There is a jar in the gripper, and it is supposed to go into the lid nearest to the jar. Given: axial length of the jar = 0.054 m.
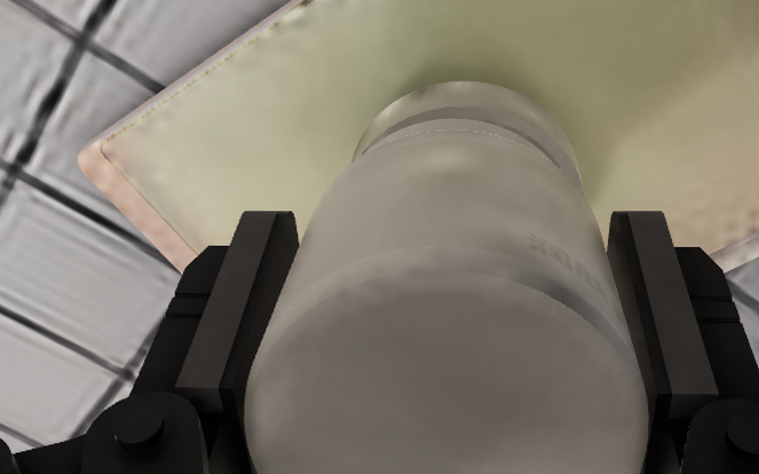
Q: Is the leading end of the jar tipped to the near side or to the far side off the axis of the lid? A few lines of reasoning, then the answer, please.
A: If it were straight, the jar would be seen about 32° from end-on
It's seen about 27° from end-on
Its rear end leans 32 - 27 = 5° to the near side, so its leading end points to the far side
Answer: Far side

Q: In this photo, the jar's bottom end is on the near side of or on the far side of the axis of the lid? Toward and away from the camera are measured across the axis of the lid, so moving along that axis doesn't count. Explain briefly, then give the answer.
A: Leading end at (454,234), lid at (463,218)
Gap along the axis ≈ 17.2 mm
Pushed straight in, it lands at (455,185)
Its miss has a component of 32.6 px to the near side
Scale that way ≈ 4.56 px/mm
Offset = 32.6 / 4.56 = 7.1 mm
Answer: Near side

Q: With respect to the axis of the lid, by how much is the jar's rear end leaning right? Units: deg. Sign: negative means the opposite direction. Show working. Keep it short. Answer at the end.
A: Leading end at (454,234)
50 mm back along its center line: (444,424)
If it were straight, that would be at (448,451)
The difference has a component of 4.6 px left
At about 8.33 px/mm, that's 4.6 / 8.33 = 0.6 mm
Its rear end leans asin(0.6 / 50) = 1° that way, so its leading end points right
Answer: -1

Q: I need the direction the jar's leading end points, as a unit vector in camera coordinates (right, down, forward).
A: [0.05, -0.42, 0.90]
